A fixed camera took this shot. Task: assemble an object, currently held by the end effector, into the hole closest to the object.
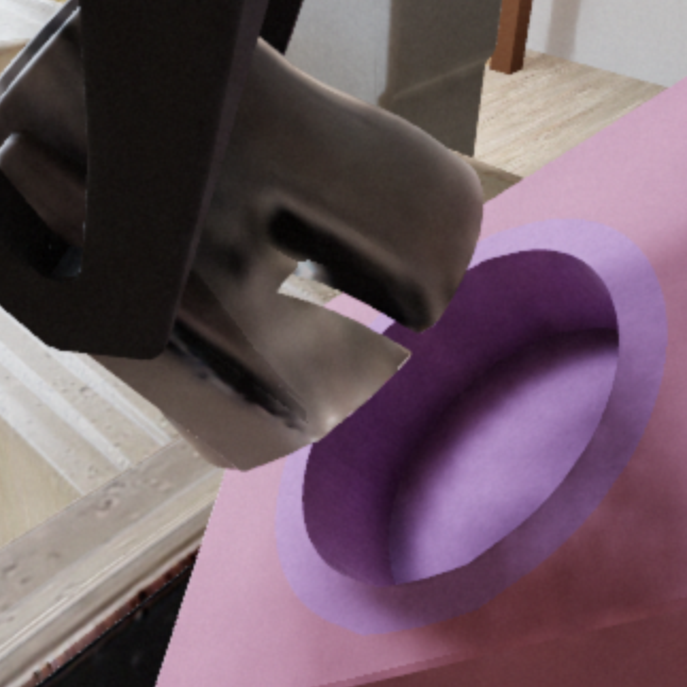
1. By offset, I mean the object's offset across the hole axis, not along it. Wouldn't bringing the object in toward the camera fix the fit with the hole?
Yes
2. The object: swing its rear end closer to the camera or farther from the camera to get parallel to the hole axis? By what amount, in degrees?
farther, 0.7°
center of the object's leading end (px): [328, 308]
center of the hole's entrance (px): [439, 402]
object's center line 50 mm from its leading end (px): [77, 91]
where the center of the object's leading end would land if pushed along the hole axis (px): [428, 393]
